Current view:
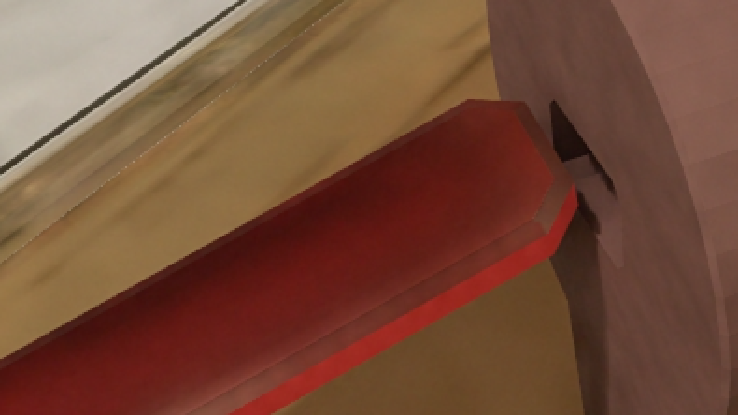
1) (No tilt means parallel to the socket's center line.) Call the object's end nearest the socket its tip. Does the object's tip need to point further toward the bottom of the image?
Yes

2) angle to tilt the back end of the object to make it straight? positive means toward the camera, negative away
+8.8°

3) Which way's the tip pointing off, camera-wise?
Toward the camera.

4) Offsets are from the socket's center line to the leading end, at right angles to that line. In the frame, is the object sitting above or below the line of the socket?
Above

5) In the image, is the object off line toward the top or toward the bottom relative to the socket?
Toward the top

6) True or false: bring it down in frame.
True

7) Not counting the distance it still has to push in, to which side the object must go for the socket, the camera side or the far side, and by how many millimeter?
To the camera side, 3 mm.

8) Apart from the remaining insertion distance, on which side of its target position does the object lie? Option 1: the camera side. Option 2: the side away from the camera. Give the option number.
2
